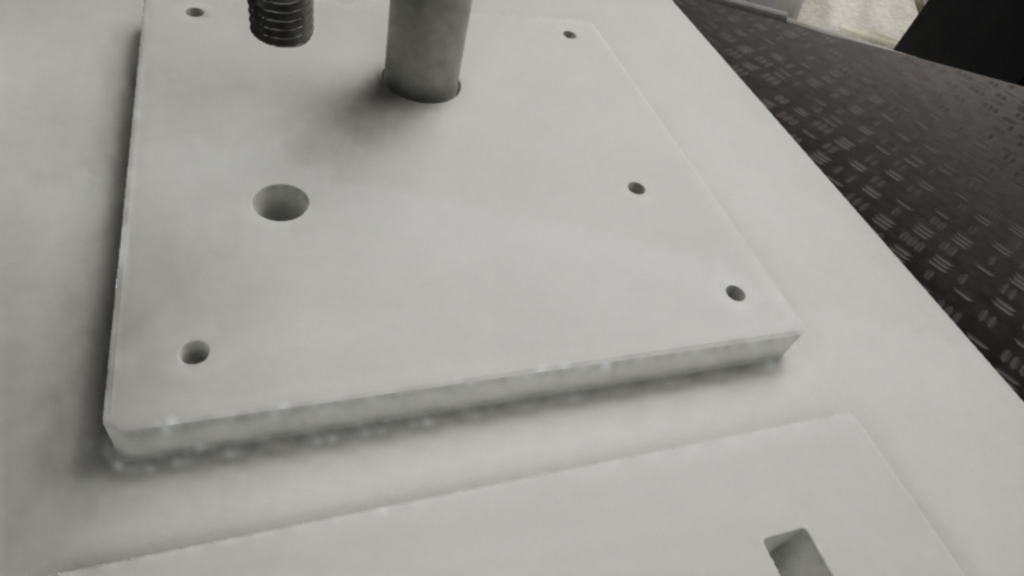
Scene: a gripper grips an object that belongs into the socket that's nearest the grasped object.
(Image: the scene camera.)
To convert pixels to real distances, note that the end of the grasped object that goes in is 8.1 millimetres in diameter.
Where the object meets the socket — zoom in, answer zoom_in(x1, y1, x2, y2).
zoom_in(160, 10, 460, 310)
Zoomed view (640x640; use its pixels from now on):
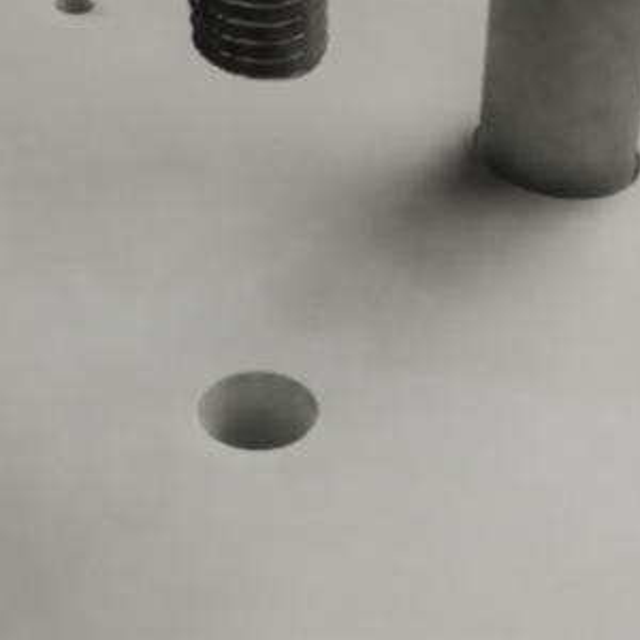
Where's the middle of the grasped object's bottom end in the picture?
[261, 45]
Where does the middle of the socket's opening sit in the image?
[257, 409]
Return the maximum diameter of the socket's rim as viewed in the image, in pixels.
120 px
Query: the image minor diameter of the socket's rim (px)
77 px
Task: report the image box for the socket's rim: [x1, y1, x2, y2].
[197, 372, 316, 448]
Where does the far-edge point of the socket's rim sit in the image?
[255, 371]
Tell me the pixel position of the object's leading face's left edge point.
[192, 40]
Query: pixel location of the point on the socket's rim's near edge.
[259, 448]
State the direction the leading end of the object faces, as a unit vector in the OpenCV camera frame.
[-0.24, 0.54, 0.80]
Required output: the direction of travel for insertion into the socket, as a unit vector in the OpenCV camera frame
[-0.22, 0.64, 0.73]
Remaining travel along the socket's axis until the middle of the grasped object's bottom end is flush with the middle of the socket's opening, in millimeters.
30 mm
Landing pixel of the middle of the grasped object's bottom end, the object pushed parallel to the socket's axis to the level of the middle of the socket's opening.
[279, 394]
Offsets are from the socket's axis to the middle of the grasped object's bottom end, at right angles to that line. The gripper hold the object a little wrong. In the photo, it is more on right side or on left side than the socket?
Right side
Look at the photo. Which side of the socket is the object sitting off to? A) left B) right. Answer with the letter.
B
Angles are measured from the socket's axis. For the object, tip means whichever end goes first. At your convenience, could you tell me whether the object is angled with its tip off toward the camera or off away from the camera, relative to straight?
Away
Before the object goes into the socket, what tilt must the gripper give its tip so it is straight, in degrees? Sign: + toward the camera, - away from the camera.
+7°
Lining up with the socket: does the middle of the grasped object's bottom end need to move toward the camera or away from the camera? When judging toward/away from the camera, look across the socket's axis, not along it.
toward
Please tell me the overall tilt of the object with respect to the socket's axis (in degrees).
7°
